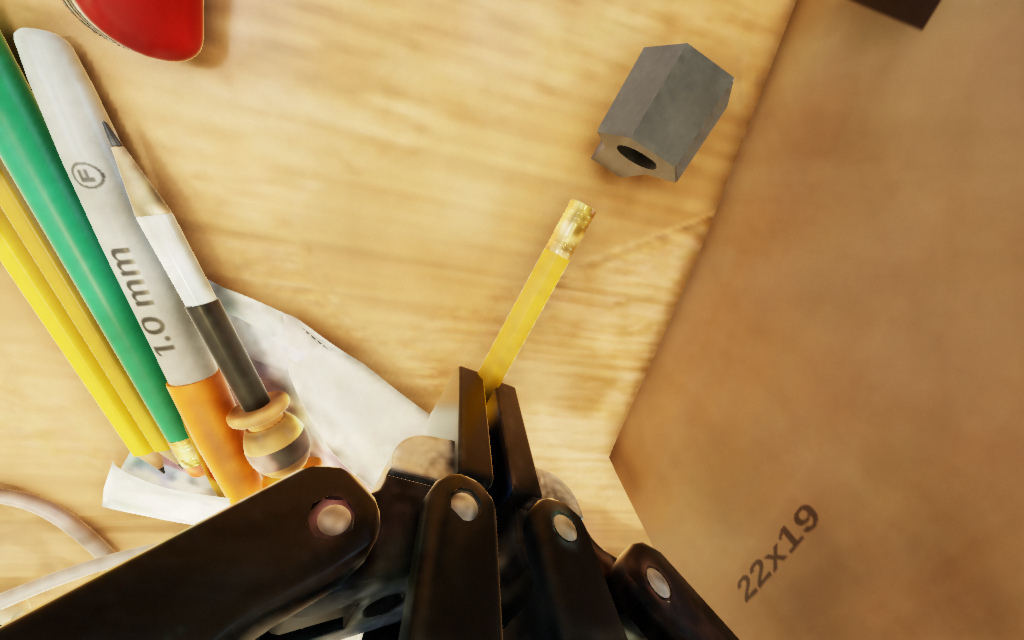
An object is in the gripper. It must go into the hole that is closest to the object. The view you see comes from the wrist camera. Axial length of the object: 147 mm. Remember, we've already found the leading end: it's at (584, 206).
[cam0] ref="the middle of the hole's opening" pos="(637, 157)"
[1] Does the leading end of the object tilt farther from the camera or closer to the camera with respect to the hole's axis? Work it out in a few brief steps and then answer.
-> If it were straight, the object would be seen about 86° from end-on
It's seen about 80° from end-on
Its back end leans 86 - 80 = 6° closer to the camera, so its leading end points farther from the camera
Answer: Farther
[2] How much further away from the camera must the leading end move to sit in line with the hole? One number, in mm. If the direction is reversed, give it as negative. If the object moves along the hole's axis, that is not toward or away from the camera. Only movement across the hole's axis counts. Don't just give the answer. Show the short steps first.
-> Leading end at (584, 206), hole at (637, 157)
Gap along the axis ≈ 14.8 mm
Pushed straight in, it lands at (618, 148)
Its miss has a component of 1.4 px farther from the camera
Scale that way ≈ 1.14 px/mm
Offset = 1.4 / 1.14 = 1.2 mm
Answer: -1.2
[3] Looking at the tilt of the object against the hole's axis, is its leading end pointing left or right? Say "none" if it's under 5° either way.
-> none
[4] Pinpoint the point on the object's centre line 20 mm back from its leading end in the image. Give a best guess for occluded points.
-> (545, 277)
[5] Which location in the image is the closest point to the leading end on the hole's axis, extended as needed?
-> (601, 216)
